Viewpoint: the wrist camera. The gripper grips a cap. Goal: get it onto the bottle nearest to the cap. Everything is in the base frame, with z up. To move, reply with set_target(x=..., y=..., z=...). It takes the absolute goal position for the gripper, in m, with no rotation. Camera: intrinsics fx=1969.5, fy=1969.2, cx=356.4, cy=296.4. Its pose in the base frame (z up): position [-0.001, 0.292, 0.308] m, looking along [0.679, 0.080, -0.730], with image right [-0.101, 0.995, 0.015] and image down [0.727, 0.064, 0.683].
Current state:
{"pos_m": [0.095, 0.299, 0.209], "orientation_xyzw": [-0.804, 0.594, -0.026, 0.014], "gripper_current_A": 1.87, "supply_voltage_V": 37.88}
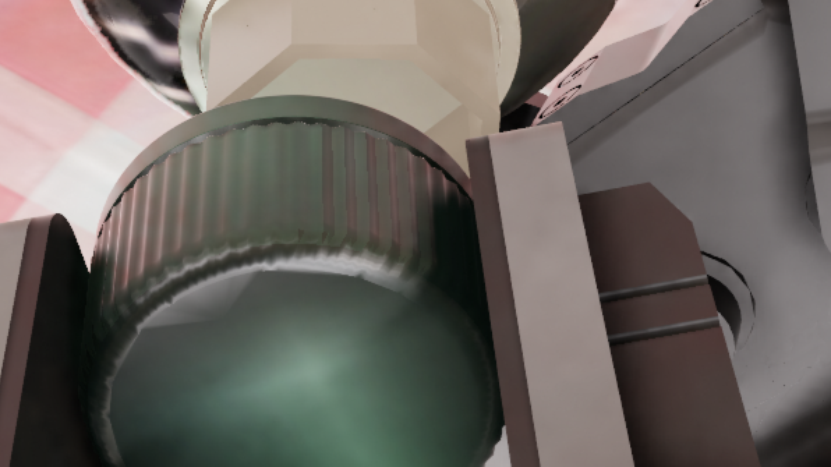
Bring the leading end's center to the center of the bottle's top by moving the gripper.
set_target(x=0.094, y=0.303, z=0.197)
